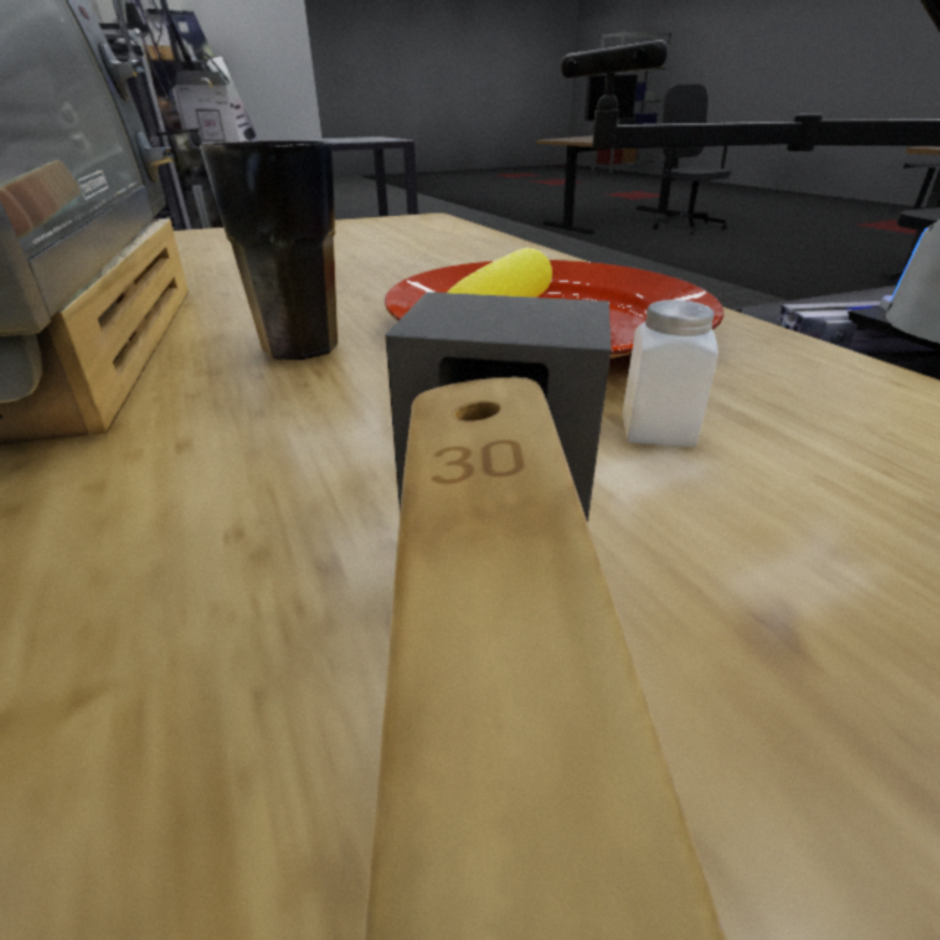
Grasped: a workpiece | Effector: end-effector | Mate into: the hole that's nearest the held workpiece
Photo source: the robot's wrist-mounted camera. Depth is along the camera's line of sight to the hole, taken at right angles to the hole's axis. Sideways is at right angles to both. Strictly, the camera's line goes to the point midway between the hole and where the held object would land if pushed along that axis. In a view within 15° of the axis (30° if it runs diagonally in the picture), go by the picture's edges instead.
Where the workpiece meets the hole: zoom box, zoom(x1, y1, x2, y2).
zoom(180, 260, 700, 780)
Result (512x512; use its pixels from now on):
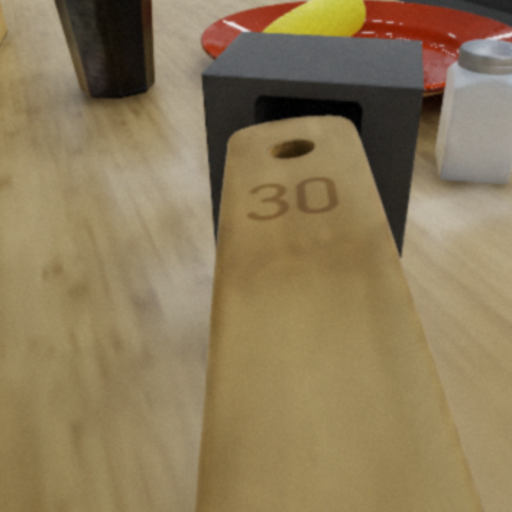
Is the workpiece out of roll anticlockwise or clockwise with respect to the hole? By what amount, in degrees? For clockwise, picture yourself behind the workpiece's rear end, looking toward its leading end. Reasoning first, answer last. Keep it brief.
Across its leading end, its midline runs from (253, 141) to (329, 131)
Matched to the hole, that would run from (252, 137) to (330, 136)
So it's rolled about 8° anticlockwise
Final answer: anticlockwise, 8°
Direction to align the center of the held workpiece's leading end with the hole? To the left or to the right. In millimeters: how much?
right, 1.8 mm
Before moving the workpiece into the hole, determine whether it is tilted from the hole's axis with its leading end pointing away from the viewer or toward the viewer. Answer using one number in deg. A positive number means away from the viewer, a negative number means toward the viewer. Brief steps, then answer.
Leading end at (291, 136)
50 mm back along its center line: (308, 292)
If it were straight, that would be at (221, 296)
The difference has a component of 29.7 px toward the viewer
At about 5.87 px/mm, that's 29.7 / 5.87 = 5.1 mm
Its rear end leans asin(5.1 / 50) = 6° that way, so its leading end points away from the viewer
Final answer: 6
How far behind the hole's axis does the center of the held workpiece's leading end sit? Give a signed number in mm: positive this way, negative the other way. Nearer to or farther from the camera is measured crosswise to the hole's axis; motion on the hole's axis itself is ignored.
-3.6
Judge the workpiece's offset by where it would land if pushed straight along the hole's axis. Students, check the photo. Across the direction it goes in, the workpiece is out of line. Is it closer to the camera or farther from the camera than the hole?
Closer
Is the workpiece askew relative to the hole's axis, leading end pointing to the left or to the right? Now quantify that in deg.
left, 12°
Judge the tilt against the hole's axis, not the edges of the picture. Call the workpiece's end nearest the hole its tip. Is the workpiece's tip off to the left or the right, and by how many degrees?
The left, 12°
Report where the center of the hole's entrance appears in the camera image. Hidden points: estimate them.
(307, 120)
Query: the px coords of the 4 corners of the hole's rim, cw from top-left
(253, 94), (363, 102), (359, 146), (254, 137)
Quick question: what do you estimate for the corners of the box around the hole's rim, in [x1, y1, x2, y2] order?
[253, 94, 363, 146]
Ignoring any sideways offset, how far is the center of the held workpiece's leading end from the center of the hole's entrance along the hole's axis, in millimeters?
18.0 mm
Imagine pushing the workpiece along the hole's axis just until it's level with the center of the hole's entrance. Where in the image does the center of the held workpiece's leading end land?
(305, 104)
